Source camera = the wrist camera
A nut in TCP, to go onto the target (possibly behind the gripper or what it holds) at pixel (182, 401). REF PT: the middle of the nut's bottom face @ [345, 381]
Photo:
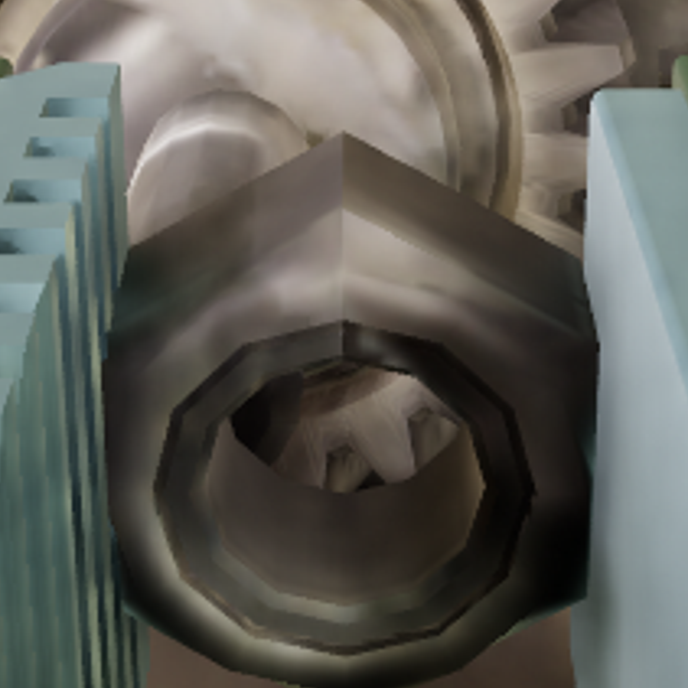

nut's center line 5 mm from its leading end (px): [344, 446]
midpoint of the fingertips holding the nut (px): [345, 380]
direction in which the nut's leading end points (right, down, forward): [-0.01, -0.44, 0.90]
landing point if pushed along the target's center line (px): [345, 355]
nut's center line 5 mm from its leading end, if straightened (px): [345, 430]
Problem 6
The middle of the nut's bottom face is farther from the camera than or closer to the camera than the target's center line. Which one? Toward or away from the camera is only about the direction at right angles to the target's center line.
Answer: closer
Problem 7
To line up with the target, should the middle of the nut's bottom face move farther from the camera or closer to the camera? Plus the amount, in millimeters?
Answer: farther, 2.5 mm
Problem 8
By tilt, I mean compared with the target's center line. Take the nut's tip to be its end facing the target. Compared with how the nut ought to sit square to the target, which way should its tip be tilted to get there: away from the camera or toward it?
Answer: Away from the camera
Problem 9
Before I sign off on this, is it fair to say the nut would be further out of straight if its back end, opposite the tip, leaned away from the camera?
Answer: Yes
